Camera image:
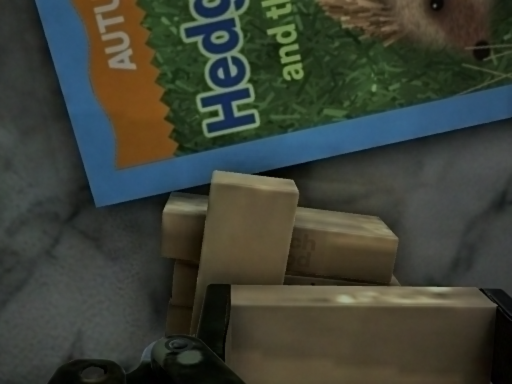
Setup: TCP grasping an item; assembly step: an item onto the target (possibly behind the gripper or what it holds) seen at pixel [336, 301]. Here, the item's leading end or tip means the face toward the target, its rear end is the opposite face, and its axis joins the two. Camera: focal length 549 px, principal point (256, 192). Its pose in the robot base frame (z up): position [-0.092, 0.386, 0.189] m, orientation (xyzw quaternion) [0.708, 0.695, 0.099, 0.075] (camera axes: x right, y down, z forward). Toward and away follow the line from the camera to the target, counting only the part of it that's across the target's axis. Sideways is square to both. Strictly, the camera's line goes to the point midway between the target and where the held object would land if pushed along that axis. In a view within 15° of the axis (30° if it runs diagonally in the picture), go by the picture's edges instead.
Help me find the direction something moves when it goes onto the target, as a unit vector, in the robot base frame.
[0.00, 0.00, -1.00]
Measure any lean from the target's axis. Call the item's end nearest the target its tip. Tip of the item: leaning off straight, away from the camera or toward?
Away
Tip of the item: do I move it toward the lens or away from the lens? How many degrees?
Toward the lens, 4°
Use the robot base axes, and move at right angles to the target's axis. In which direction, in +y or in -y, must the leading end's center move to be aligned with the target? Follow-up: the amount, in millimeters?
+y, 0.3 mm
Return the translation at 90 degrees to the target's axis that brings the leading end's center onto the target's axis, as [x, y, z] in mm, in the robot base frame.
[0.1, 0.3, 0.0]
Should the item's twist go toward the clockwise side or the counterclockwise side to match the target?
clockwise
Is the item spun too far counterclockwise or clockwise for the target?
Counterclockwise
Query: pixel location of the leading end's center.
(346, 325)
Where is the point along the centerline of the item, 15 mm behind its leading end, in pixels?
(356, 348)
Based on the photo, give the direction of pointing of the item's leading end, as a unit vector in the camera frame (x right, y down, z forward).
[-0.01, -0.17, 0.99]
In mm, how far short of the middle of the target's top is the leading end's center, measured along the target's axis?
17.1 mm
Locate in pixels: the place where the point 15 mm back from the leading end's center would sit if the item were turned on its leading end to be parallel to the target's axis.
(357, 352)
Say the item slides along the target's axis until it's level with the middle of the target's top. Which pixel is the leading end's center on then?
(336, 300)
